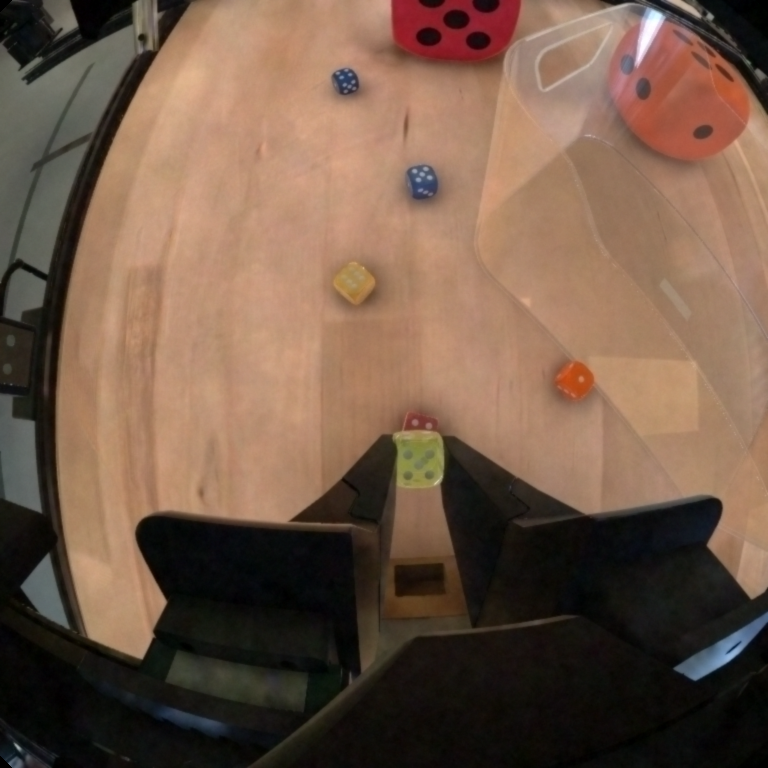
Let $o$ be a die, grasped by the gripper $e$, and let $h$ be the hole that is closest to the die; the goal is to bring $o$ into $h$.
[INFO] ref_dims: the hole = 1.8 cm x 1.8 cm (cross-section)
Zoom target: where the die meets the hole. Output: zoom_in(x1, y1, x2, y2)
zoom_in(330, 420, 580, 670)
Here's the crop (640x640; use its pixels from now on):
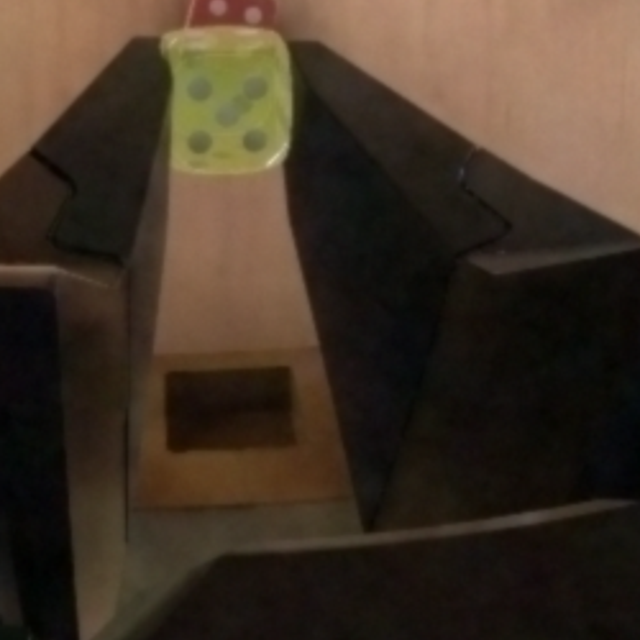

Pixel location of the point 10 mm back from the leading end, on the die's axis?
(222, 71)

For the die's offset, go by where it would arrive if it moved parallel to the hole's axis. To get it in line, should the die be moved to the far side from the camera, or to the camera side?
To the far side from the camera, 1 mm.

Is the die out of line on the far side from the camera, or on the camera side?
On the camera side, 1 mm.

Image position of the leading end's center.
(222, 154)

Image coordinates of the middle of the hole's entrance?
(232, 407)

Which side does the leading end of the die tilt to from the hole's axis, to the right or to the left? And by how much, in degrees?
left, 1°

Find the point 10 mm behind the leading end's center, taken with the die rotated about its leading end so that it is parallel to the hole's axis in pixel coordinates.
(221, 72)

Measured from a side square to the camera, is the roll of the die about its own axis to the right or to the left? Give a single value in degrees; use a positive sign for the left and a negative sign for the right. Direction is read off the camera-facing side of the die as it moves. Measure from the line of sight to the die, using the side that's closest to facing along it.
-5

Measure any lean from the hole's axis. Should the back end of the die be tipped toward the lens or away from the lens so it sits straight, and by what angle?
Toward the lens, 3°

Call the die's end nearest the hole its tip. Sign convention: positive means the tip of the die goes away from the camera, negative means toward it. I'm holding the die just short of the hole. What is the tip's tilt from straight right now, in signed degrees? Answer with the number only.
-3

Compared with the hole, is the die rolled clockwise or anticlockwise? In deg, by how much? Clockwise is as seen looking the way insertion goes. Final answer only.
anticlockwise, 1°

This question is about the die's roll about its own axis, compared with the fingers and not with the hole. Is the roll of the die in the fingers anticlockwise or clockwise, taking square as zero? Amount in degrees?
clockwise, 1°

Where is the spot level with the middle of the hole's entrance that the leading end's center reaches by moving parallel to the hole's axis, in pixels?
(222, 411)
